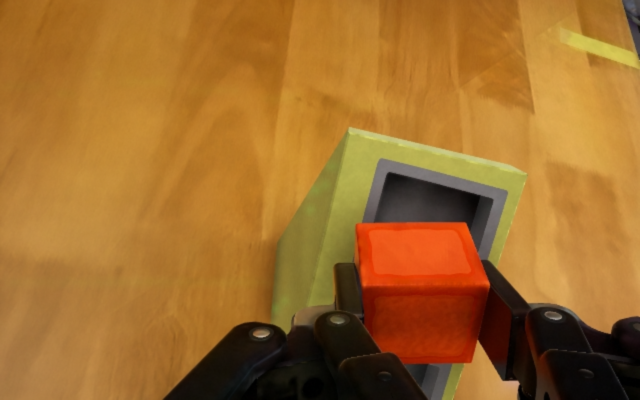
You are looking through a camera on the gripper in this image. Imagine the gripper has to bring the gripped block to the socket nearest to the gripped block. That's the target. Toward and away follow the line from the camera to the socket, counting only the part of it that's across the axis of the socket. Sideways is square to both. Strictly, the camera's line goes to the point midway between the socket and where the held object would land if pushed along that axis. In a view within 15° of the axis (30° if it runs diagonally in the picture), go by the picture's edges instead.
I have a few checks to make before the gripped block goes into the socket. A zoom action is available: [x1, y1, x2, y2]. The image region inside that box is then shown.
[280, 90, 580, 390]
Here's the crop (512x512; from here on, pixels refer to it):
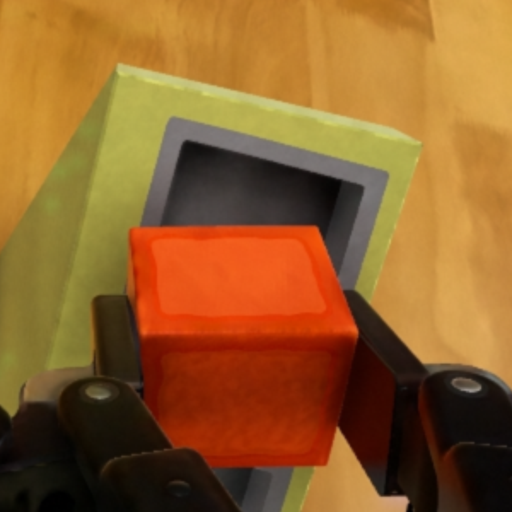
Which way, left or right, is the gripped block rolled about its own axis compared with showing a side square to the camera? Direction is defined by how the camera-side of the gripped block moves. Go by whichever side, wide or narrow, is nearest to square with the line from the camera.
Right
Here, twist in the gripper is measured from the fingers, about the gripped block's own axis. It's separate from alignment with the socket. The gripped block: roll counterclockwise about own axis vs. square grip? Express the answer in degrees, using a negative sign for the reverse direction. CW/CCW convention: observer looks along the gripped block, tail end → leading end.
1.0
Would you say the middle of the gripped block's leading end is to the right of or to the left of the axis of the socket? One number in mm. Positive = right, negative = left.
-10.0
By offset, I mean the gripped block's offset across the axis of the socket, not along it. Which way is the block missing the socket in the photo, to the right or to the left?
It's missing it to the left.
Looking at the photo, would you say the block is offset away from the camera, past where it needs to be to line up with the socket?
Yes
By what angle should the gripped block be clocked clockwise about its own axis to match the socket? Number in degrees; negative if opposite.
13.1
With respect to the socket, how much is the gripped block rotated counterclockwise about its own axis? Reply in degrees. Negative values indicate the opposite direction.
13.1
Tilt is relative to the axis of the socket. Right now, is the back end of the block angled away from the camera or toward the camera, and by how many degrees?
Away from the camera, 24.3 degrees
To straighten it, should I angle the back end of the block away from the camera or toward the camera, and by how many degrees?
Toward the camera, 24.3 degrees
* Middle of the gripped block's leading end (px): [215, 294]
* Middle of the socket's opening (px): [249, 250]
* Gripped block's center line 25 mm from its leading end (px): [236, 390]
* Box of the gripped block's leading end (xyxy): [123, 221, 319, 358]
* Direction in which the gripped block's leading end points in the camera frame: [-0.02, -0.60, 0.80]
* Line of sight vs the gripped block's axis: 45.3°
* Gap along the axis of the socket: 16.6 mm
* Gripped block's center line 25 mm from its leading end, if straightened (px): [229, 342]
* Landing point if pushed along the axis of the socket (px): [207, 268]
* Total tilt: 24.7°
